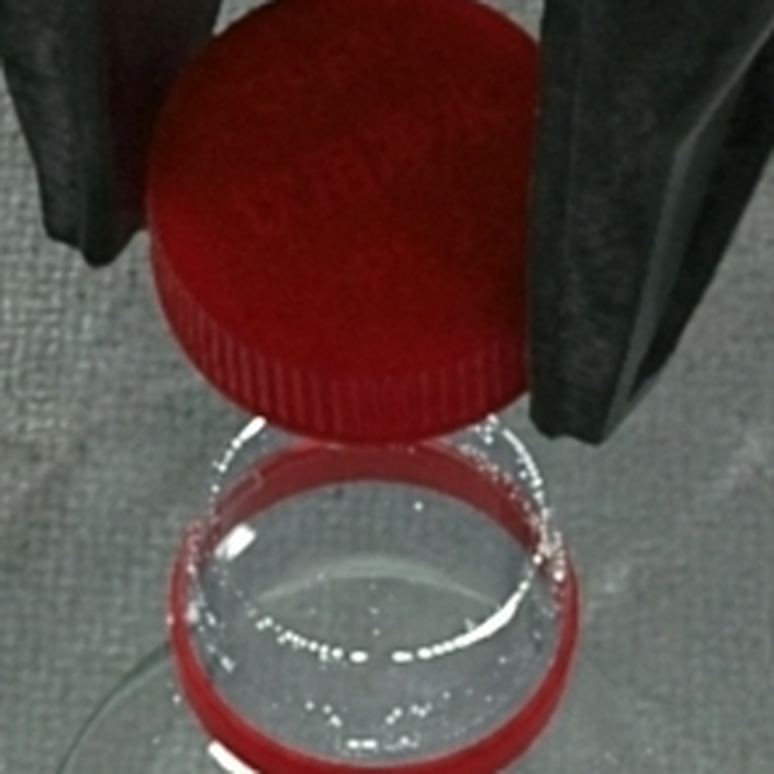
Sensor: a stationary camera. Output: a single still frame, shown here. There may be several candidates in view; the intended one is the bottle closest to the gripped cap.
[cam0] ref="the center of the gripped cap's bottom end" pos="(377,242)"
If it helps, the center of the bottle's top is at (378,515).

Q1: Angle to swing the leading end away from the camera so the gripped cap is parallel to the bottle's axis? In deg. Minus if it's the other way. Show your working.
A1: If it were straight, the gripped cap would be seen about 35° from end-on
It's seen about 27° from end-on
Its top leans 35 - 27 = 8° closer to the camera, so its leading end points farther from the camera
So: -8
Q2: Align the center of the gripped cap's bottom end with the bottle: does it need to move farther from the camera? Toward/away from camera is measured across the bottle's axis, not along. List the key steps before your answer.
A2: Leading end at (377,242), bottle at (378,515)
Gap along the axis ≈ 33.9 mm
Pushed straight on, it lands at (365,533)
Its miss has a component of 17.9 px closer to the camera
Scale that way ≈ 12.46 px/mm
Offset = 17.9 / 12.46 = 1.4 mm
So: Yes
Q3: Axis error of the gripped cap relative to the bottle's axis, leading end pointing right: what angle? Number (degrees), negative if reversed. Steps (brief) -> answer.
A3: Leading end at (377,242)
10 mm back along its center line: (369,170)
If it were straight, that would be at (380,149)
The difference has a component of 10.4 px left
At about 16.15 px/mm, that's 10.4 / 16.15 = 0.6 mm
Its top leans asin(0.6 / 10) = 3° that way, so its leading end points right
So: 3
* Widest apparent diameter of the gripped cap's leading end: 452 px
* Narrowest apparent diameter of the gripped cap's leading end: 401 px
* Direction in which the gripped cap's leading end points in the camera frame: [0.05, 0.44, 0.90]
